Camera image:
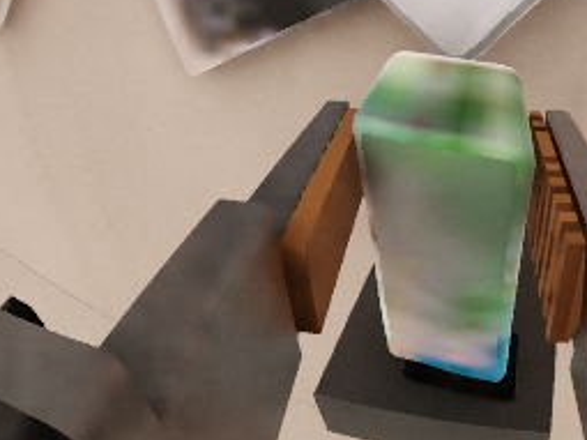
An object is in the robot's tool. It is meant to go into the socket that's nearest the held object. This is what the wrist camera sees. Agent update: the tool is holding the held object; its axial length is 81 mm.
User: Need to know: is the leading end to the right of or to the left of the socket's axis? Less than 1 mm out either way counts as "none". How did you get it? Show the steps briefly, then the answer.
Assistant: Leading end at (452, 337), socket at (464, 360)
Gap along the axis ≈ 10.9 mm
Pushed straight in, it lands at (452, 360)
Its miss has a component of 11.2 px left
Scale that way ≈ 3.59 px/mm
Offset = 11.2 / 3.59 = 3.1 mm
So: Left
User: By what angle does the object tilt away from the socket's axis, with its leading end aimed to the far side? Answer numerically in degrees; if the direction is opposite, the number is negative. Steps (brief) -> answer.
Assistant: Leading end at (452, 337)
50 mm back along its center line: (449, 218)
If it were straight, that would be at (449, 187)
The difference has a component of 27.6 px to the near side
At about 2.97 px/mm, that's 27.6 / 2.97 = 9.3 mm
Its tail end leans asin(9.3 / 50) = 11° that way, so its leading end points to the far side
So: 11
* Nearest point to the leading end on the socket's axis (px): (464, 337)
